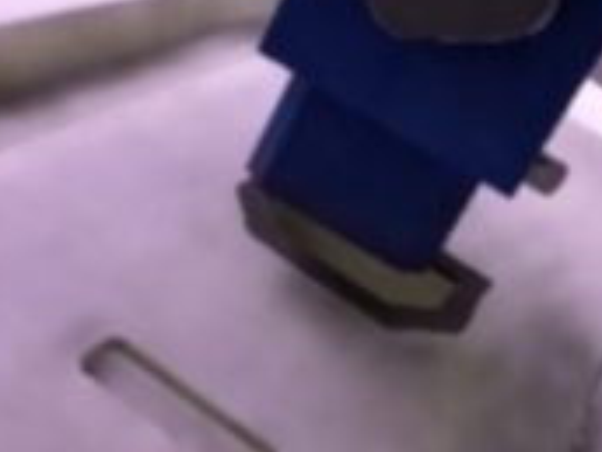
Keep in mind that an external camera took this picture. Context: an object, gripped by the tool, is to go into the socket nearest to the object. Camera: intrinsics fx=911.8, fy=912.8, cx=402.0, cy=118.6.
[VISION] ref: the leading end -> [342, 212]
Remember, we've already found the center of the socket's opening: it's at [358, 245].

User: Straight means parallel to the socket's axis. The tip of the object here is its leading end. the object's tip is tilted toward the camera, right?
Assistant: yes
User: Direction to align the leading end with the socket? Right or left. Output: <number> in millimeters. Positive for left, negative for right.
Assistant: -2.5
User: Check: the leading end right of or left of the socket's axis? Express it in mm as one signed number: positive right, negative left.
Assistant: -2.5
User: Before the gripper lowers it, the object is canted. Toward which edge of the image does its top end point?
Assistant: Right
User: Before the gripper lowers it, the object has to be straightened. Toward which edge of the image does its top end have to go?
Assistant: Left
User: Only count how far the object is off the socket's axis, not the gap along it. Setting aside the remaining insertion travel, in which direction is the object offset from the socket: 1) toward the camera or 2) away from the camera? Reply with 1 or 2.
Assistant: 1
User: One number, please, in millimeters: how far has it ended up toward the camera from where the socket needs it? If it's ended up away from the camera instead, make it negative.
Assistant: +6.4 mm
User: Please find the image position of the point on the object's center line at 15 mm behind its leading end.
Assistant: [429, 53]
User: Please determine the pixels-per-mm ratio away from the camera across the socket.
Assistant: 6.0
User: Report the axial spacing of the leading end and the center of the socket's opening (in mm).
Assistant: 6.1 mm
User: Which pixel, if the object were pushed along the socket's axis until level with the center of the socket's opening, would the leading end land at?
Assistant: [314, 269]
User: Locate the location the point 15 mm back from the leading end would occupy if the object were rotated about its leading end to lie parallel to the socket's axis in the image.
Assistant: [418, 53]
